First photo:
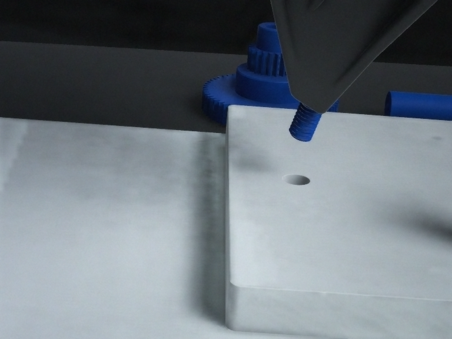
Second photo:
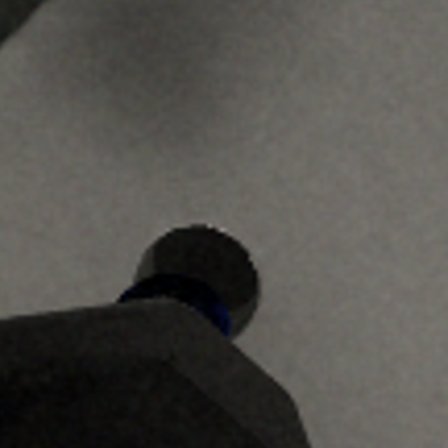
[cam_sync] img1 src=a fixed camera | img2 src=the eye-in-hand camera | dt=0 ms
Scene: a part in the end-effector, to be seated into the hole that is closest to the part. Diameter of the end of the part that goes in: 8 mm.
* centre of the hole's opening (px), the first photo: [296, 179]
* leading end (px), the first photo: [299, 134]
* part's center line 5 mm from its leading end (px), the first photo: [305, 122]
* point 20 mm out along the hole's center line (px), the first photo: [302, 122]
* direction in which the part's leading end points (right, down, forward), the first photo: [-0.30, 0.78, 0.55]
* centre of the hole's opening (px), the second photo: [196, 287]
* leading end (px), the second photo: [170, 323]
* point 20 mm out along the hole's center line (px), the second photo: [170, 339]
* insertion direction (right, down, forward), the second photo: [0.07, -0.06, 1.00]
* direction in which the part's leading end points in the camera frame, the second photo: [0.06, -0.36, 0.93]
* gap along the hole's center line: 0.0158 m
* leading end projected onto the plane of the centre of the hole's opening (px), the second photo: [192, 283]
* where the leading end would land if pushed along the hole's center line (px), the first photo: [294, 179]
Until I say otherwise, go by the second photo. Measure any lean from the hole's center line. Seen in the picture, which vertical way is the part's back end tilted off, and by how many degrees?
Down, 18°
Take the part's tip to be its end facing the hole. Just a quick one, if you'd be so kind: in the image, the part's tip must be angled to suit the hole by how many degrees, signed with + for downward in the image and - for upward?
+18°
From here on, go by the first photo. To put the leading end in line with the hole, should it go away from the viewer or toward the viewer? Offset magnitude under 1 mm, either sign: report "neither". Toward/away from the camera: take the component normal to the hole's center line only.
neither
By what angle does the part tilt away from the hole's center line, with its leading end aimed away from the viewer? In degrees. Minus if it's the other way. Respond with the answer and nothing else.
11
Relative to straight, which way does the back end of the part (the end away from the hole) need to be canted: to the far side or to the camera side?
Far side
